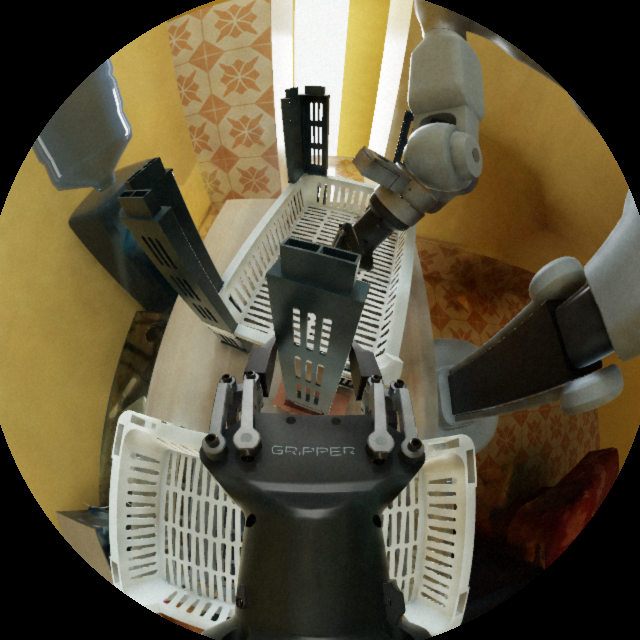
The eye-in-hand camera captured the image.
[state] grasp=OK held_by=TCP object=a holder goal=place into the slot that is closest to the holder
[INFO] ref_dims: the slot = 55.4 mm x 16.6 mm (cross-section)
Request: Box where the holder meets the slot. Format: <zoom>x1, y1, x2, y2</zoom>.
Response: <zoom>220, 310, 370, 460</zoom>
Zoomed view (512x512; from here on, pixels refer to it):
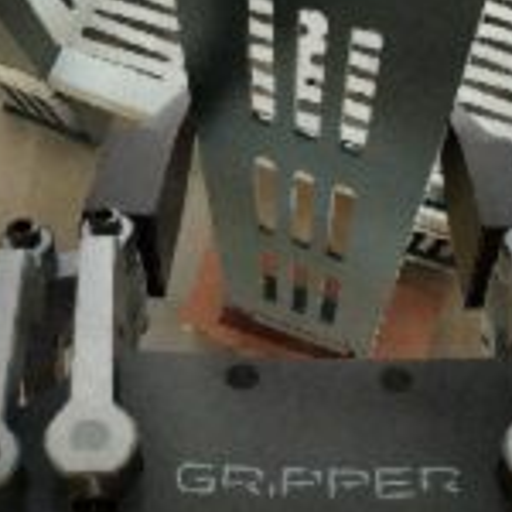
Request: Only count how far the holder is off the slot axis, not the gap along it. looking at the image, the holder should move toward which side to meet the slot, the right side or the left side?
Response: the left side
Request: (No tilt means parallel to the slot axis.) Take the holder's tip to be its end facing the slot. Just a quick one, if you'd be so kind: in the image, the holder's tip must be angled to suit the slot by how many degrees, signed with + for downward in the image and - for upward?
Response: -12°
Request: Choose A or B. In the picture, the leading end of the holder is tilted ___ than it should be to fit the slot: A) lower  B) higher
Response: A
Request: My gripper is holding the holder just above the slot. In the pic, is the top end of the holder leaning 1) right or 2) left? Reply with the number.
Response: 1
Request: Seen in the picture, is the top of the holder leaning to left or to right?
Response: right
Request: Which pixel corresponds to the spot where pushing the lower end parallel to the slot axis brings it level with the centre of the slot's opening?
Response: (303, 328)
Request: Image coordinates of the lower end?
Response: (303, 327)
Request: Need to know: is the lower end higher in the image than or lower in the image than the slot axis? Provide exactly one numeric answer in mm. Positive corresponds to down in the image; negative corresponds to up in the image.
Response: 0.4
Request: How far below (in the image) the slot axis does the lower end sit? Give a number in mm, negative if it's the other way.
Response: 0.4
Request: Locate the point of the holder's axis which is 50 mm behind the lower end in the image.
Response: (306, 281)
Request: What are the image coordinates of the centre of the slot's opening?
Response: (291, 327)
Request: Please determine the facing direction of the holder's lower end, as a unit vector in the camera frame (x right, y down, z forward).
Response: [-0.06, 0.63, 0.78]
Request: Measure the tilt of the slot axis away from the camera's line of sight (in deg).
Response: 6 degrees
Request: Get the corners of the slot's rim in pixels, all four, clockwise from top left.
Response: (232, 284), (366, 330), (353, 370), (217, 323)
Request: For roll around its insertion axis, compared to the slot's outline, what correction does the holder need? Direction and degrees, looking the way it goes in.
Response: Counterclockwise 2°
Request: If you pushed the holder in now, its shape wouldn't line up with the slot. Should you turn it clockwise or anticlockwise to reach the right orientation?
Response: Turn it anticlockwise.
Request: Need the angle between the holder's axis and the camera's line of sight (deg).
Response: 18 degrees
